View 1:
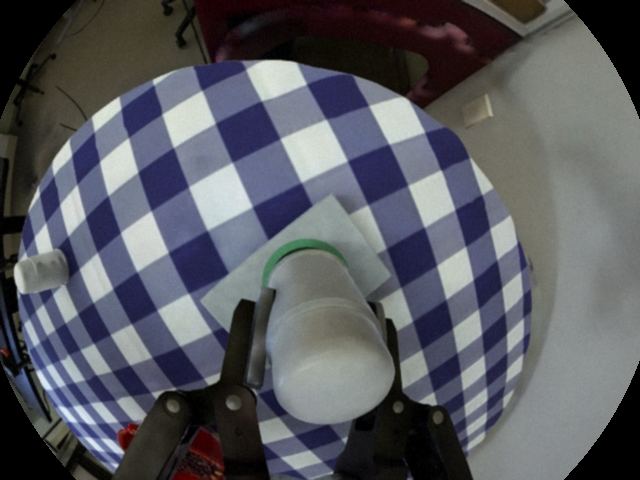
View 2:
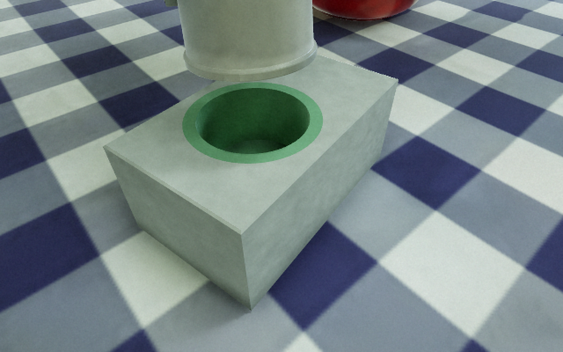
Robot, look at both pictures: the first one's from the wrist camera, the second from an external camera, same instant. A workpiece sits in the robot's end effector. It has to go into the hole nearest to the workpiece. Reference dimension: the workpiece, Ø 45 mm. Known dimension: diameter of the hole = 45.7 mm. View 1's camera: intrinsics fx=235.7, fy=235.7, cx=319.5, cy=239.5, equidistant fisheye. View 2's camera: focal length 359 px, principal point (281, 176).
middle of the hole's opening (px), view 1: (307, 283)
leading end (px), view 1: (310, 292)
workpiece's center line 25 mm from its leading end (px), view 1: (316, 316)
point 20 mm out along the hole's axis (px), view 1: (309, 293)
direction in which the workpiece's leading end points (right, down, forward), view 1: [-0.14, -0.19, 0.97]
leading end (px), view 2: (251, 54)
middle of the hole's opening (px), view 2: (253, 117)
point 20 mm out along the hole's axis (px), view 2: (249, 71)
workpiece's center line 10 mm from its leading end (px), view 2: (248, 24)
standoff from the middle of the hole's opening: 27.7 mm
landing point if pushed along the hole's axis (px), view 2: (255, 121)
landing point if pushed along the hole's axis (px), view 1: (306, 278)

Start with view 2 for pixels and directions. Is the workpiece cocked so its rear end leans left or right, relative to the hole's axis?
left

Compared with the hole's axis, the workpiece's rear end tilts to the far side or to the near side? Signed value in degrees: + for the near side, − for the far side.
-5

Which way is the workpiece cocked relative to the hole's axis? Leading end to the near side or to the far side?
near side

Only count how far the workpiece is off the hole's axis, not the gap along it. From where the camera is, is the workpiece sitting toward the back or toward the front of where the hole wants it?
front

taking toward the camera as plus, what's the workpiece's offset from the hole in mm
+3.2 mm
